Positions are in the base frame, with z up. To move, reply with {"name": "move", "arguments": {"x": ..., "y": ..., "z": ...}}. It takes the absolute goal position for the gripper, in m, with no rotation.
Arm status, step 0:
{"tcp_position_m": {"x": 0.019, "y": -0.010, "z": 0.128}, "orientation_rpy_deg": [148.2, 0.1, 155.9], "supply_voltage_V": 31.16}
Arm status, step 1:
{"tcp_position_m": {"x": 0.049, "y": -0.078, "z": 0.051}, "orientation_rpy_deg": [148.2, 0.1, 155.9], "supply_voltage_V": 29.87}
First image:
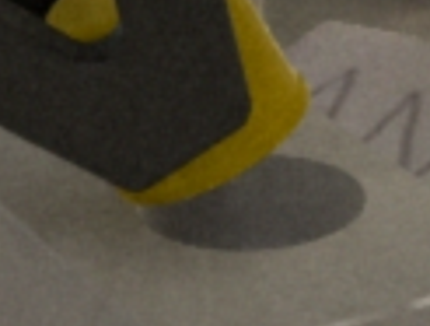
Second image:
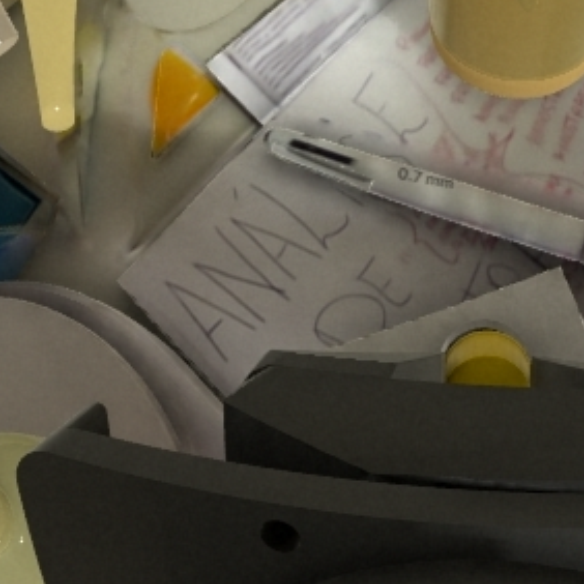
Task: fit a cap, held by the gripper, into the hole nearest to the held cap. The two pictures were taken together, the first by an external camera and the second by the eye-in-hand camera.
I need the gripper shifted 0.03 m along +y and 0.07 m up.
{"name": "move", "arguments": {"x": 0.049, "y": -0.048, "z": 0.121}}

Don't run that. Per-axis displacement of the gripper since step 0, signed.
{"x": 0.030, "y": -0.068, "z": -0.077}
